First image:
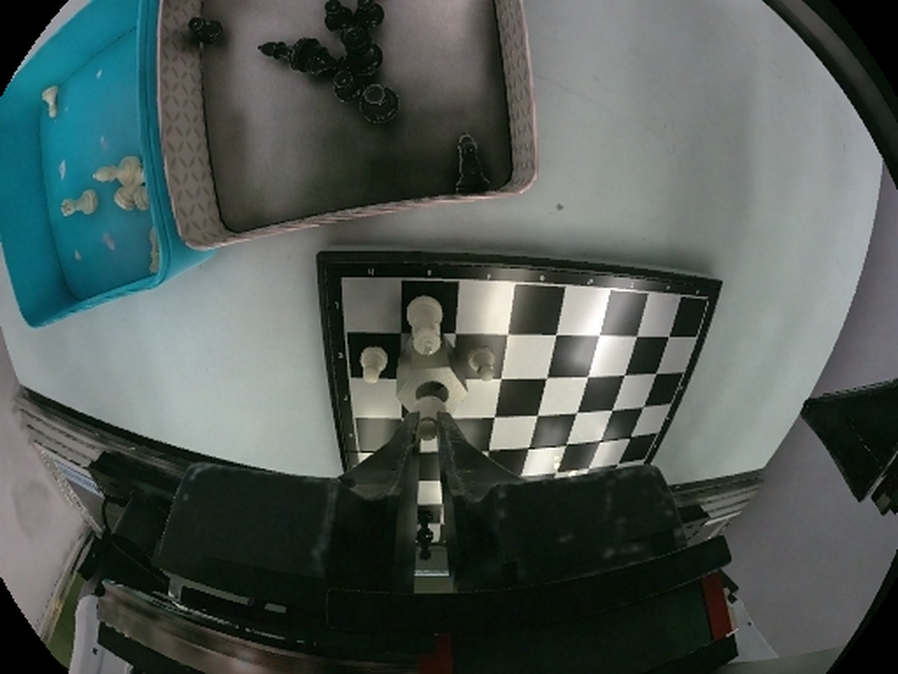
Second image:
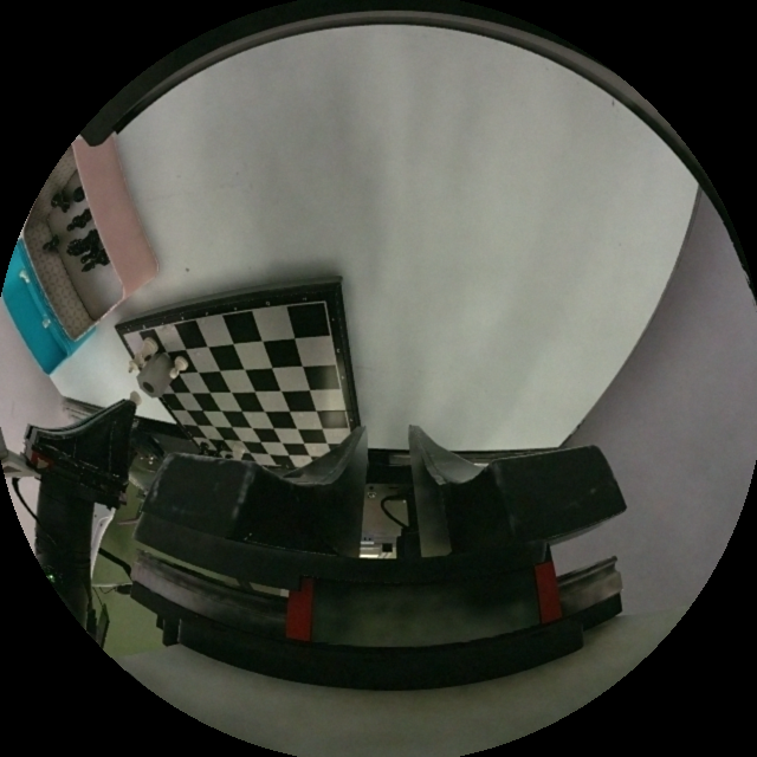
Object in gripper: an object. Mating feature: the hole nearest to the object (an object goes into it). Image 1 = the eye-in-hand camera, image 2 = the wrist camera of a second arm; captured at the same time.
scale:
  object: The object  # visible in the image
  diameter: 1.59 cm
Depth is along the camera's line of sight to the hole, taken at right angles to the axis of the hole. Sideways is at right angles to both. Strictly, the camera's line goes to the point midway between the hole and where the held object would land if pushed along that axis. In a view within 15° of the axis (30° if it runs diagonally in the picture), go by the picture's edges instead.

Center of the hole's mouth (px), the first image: (432, 395)
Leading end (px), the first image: (429, 412)
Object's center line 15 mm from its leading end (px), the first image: (428, 425)
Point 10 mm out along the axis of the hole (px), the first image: (433, 407)
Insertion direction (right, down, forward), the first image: [-0.09, -0.44, 0.89]
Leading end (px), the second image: (137, 397)
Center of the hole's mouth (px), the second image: (148, 387)
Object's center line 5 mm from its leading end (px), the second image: (134, 399)
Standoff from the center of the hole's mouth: 18.1 mm
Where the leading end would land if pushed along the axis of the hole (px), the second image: (145, 385)
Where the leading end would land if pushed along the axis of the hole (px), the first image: (428, 389)
